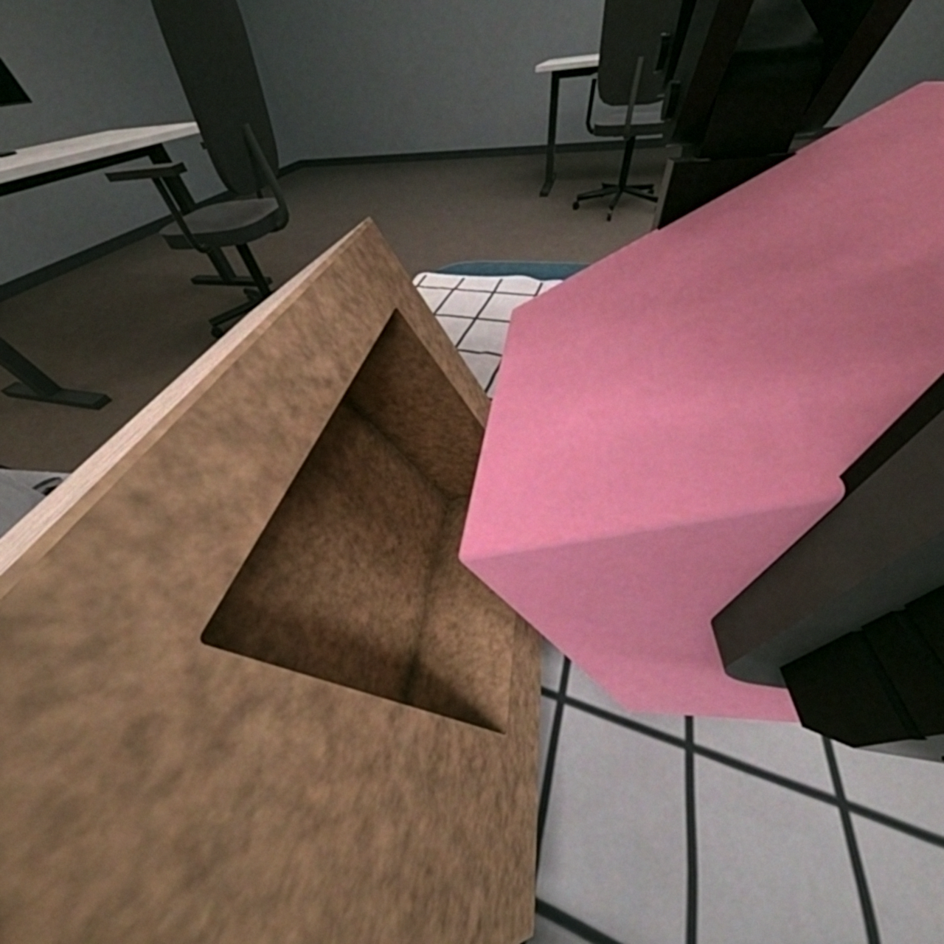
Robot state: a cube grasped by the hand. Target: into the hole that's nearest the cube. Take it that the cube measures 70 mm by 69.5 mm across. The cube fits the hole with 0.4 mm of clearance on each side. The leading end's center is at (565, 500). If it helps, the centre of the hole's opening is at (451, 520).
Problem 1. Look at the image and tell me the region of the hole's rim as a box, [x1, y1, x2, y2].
[195, 306, 525, 735]

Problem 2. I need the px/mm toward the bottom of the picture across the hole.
4.5

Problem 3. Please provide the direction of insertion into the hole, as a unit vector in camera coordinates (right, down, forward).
[-0.85, 0.22, 0.48]

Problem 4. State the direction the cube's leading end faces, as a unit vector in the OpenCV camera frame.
[-0.83, 0.26, 0.49]

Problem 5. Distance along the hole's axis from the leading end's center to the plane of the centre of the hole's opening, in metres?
0.0217 m

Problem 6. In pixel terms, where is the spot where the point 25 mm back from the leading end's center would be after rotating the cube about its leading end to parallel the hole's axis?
(685, 478)

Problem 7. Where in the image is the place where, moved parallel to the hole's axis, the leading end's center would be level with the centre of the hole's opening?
(486, 515)

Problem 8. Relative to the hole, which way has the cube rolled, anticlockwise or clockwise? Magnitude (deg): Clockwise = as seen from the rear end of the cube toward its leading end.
3.6° clockwise

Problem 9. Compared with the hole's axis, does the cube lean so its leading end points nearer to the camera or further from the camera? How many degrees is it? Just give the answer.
1.1° further

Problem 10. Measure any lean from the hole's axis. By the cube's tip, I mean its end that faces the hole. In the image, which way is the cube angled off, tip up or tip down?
Tip down

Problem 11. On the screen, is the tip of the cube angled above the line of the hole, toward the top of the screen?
No

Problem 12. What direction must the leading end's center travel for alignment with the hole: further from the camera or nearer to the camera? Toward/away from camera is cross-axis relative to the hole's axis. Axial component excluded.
Nearer

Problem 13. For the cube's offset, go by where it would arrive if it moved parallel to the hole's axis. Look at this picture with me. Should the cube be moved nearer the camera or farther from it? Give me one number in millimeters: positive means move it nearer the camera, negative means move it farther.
+17.2 mm
